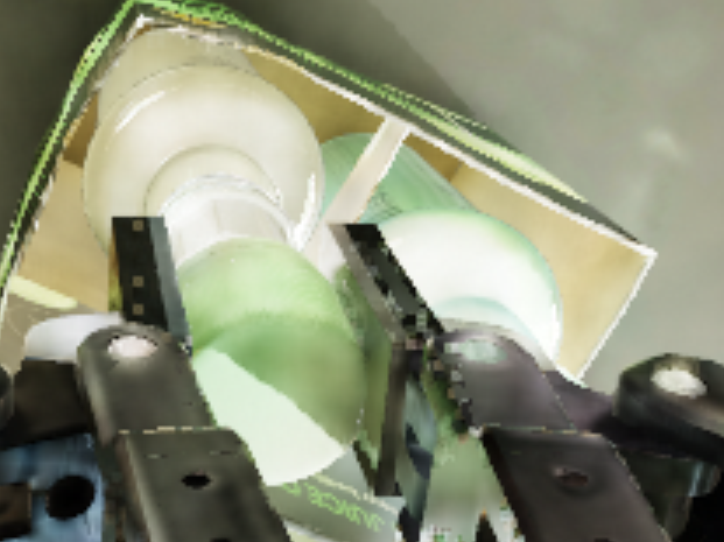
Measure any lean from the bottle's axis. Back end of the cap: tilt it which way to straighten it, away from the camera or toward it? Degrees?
Toward the camera, 7°
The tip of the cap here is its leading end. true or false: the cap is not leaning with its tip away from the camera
true
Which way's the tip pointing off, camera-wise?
Toward the camera.
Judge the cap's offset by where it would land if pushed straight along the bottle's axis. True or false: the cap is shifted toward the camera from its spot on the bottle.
True
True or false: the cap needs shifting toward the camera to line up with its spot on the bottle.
False
